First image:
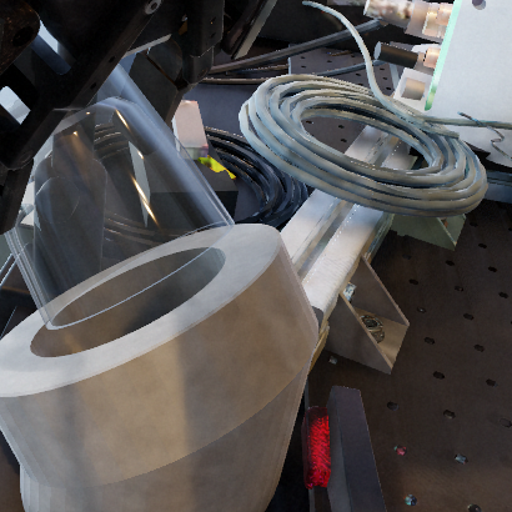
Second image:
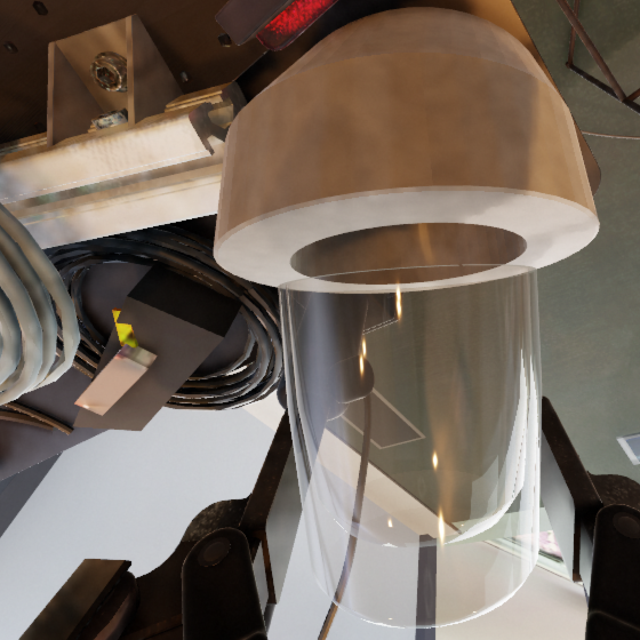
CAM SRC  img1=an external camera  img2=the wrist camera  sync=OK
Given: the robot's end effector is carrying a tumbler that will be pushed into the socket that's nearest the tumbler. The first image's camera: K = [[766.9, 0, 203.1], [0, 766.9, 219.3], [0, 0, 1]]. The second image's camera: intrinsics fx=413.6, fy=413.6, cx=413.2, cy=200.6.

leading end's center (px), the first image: (140, 272)
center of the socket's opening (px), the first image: (128, 298)
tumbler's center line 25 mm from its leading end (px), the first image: (106, 211)
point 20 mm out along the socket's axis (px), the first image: (105, 251)
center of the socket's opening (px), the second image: (409, 261)
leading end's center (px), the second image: (408, 280)
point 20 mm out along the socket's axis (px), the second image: (414, 320)
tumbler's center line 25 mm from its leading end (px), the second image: (413, 366)
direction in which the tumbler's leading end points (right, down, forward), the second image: [-0.07, -0.96, 0.26]
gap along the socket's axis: 9 mm
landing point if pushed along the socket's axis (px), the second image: (406, 251)
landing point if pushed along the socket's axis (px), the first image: (151, 294)
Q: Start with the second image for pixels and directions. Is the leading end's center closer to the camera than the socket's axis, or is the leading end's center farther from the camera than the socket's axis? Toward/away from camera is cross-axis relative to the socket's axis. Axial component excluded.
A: closer
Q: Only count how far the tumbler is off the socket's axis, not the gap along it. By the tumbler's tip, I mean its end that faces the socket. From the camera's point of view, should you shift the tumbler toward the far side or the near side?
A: The far side
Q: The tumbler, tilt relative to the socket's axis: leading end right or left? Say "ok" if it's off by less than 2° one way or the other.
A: ok
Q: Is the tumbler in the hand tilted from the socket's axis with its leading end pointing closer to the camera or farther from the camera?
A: closer
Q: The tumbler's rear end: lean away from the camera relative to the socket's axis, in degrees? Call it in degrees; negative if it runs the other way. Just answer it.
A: 7
